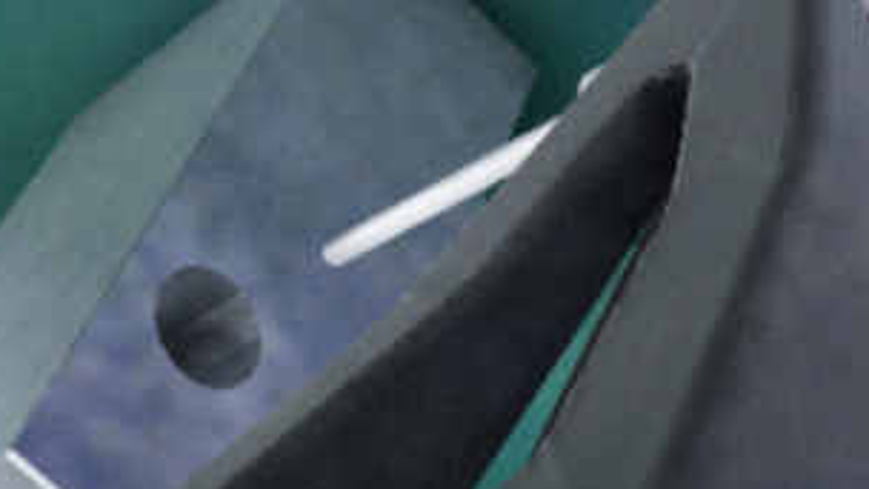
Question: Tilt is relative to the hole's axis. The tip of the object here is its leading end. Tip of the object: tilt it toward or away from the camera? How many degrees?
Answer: Toward, 4.9°

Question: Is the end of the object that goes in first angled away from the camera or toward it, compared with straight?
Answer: away

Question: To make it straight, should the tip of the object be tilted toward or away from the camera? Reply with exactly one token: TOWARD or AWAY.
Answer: TOWARD

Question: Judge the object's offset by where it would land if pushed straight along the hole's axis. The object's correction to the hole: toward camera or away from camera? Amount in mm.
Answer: Toward camera, 9.5 mm.

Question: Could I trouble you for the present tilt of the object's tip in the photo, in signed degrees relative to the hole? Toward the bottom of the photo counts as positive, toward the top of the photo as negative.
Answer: -2.4°
